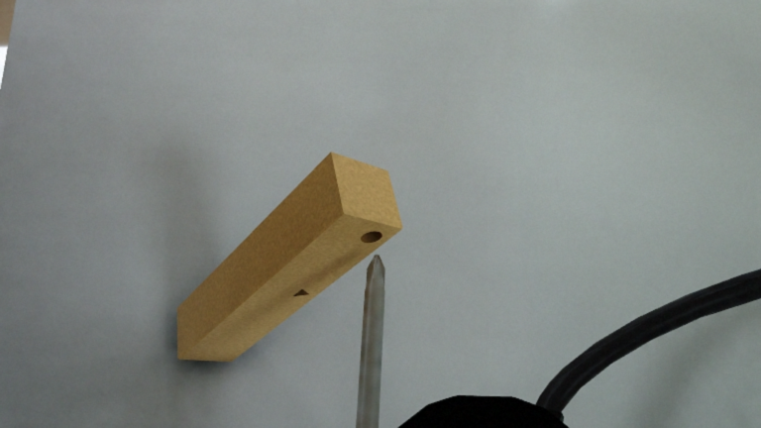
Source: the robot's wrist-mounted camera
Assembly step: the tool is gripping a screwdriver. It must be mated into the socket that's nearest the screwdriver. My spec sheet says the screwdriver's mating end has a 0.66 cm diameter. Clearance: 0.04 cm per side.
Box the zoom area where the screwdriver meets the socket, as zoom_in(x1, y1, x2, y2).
zoom_in(330, 210, 460, 340)
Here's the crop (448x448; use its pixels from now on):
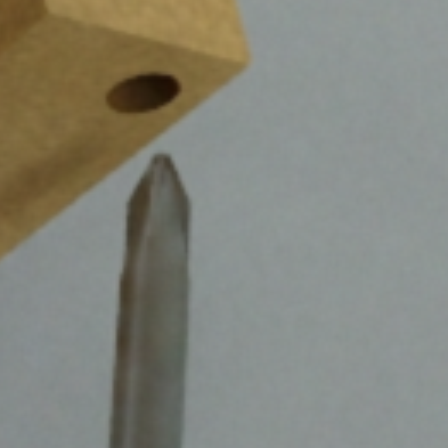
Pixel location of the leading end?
[162, 156]
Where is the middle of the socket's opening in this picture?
[143, 93]
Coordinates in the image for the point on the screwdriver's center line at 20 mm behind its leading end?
[150, 352]
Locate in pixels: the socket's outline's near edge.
[138, 75]
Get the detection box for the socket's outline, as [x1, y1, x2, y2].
[105, 73, 180, 113]
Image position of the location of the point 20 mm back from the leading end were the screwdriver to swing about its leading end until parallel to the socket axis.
[205, 346]
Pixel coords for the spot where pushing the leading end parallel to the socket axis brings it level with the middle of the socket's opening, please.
[149, 102]
